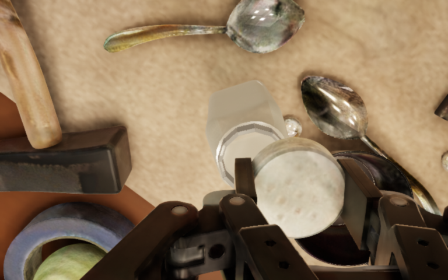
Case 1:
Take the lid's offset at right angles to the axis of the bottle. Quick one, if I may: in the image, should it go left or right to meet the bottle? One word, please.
left
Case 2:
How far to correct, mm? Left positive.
14.6 mm
